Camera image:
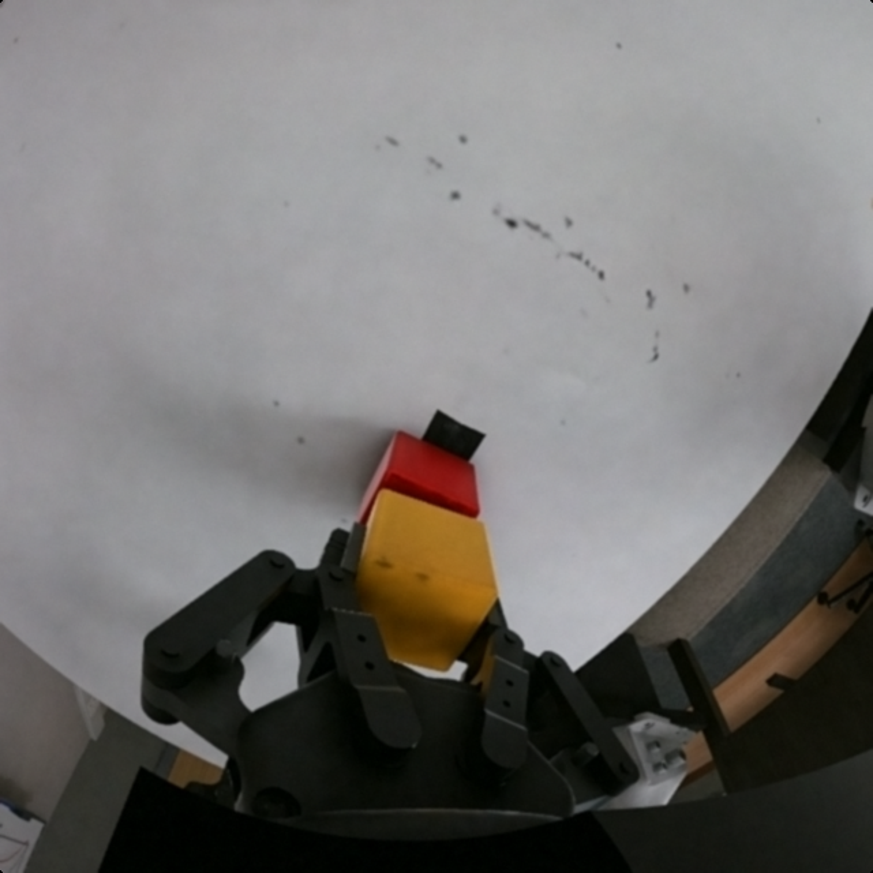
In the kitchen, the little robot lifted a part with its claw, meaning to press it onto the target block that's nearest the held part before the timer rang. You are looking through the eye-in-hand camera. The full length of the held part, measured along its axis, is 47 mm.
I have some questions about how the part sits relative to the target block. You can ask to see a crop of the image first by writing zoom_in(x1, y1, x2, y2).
zoom_in(310, 420, 560, 670)
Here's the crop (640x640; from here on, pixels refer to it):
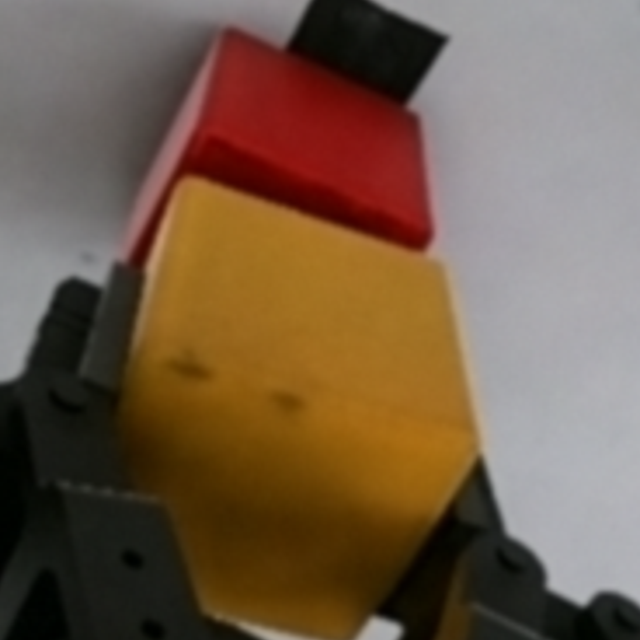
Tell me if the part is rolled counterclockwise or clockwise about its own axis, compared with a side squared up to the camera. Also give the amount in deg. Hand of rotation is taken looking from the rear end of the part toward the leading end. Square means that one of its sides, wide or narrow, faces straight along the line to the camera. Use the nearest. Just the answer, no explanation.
17° clockwise
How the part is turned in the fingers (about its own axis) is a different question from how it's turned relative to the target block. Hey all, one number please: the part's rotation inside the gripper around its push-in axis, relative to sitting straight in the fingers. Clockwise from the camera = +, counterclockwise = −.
-6°
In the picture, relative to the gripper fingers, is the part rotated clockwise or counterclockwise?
It's rotated counterclockwise.
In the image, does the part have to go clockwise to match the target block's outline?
Yes.
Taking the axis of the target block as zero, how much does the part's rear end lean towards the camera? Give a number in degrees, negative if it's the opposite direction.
3
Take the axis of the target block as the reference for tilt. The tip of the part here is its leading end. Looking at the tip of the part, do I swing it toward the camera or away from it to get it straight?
Toward
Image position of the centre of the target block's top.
(262, 283)
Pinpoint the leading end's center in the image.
(270, 325)
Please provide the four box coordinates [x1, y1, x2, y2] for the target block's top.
[98, 128, 439, 412]
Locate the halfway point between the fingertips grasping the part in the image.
(260, 390)
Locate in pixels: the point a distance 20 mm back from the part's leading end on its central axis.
(265, 398)
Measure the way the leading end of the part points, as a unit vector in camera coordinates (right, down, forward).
[-0.01, -0.35, 0.94]
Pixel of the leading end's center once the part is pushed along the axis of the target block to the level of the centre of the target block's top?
(274, 289)
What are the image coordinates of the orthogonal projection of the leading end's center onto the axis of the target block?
(257, 319)
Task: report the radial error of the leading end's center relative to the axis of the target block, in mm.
2
